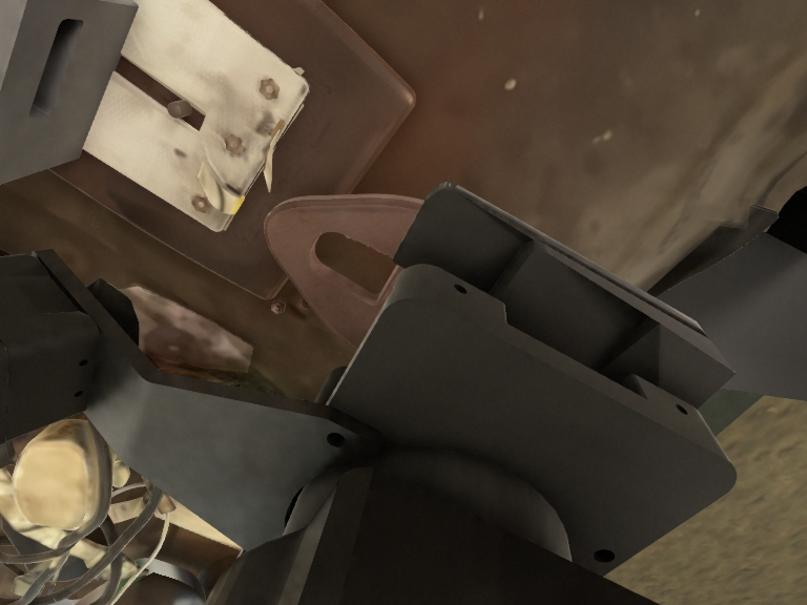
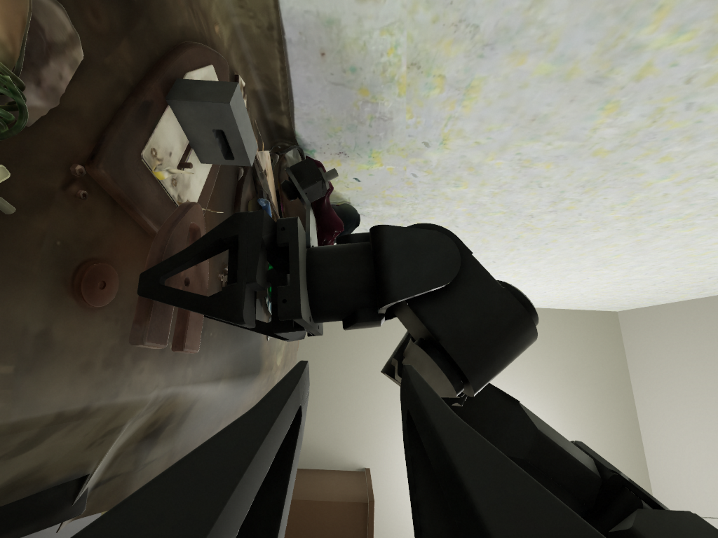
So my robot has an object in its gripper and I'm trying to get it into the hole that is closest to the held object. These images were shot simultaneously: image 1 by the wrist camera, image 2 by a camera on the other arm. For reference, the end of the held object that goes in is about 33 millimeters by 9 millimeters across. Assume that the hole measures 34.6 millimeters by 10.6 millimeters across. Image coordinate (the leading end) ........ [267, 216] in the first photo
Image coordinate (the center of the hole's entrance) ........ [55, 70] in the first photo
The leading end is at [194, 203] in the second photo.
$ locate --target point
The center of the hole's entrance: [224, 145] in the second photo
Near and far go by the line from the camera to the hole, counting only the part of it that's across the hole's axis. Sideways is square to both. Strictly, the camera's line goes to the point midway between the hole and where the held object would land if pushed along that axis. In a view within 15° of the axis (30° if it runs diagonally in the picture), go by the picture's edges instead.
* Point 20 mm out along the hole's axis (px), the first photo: [118, 113]
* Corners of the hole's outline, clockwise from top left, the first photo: [61, 18], [84, 20], [50, 115], [27, 119]
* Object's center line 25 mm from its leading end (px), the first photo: [327, 248]
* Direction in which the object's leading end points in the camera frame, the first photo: [-0.87, -0.46, -0.17]
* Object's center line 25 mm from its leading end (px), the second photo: [189, 230]
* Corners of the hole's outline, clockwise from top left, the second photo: [211, 129], [223, 129], [235, 160], [224, 159]
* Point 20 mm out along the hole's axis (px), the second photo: [218, 159]
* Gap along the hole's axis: 76 mm
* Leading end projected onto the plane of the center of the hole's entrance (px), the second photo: [219, 143]
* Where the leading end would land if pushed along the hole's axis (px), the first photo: [61, 76]

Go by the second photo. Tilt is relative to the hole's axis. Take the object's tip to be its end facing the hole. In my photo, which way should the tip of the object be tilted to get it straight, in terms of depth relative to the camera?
Away from the camera

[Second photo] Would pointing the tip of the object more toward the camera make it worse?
Yes

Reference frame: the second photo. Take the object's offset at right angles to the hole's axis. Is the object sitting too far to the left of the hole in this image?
Yes

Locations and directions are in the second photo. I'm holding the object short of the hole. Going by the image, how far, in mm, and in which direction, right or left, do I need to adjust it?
4 mm, right

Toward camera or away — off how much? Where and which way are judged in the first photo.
4 mm away from the camera.

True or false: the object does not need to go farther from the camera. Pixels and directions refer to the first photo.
True
